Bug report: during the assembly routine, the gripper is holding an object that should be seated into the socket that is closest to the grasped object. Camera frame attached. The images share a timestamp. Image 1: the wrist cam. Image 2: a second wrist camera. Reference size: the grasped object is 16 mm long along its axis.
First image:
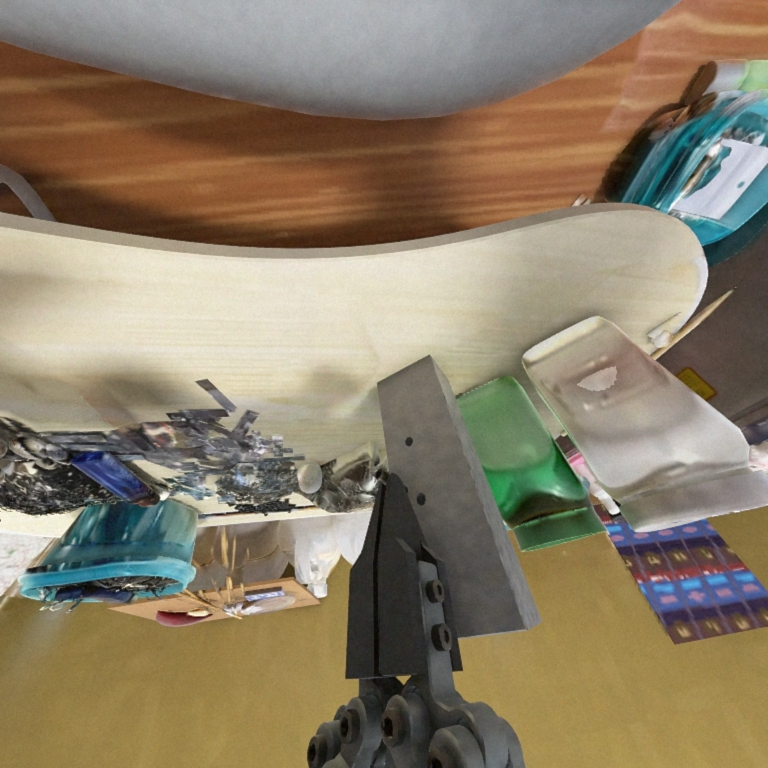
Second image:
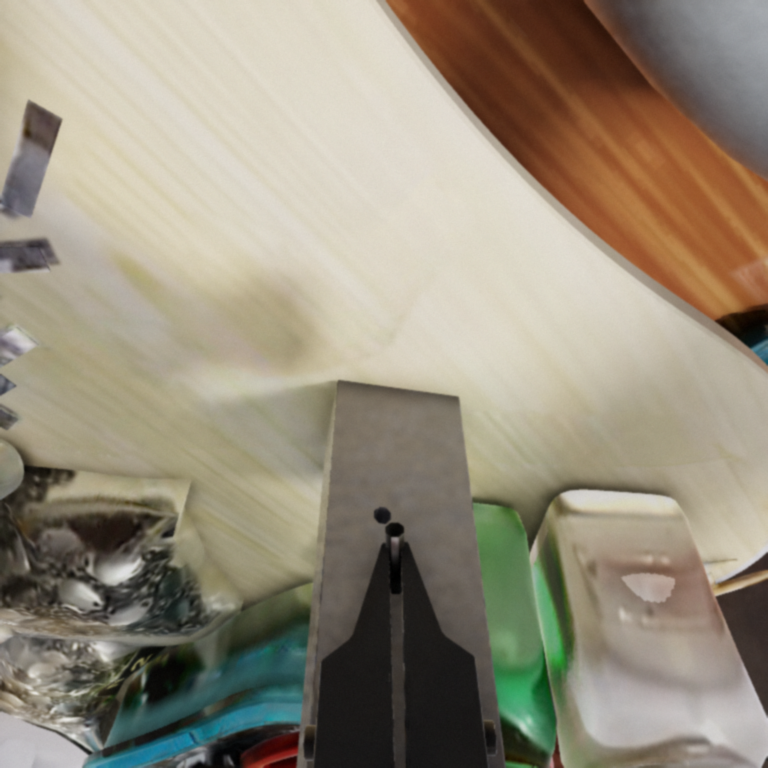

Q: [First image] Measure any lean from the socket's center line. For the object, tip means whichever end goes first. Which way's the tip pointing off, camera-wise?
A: Toward the camera.

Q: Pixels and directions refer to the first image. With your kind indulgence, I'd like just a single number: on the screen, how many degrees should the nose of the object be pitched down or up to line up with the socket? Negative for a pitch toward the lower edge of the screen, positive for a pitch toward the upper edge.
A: +6°
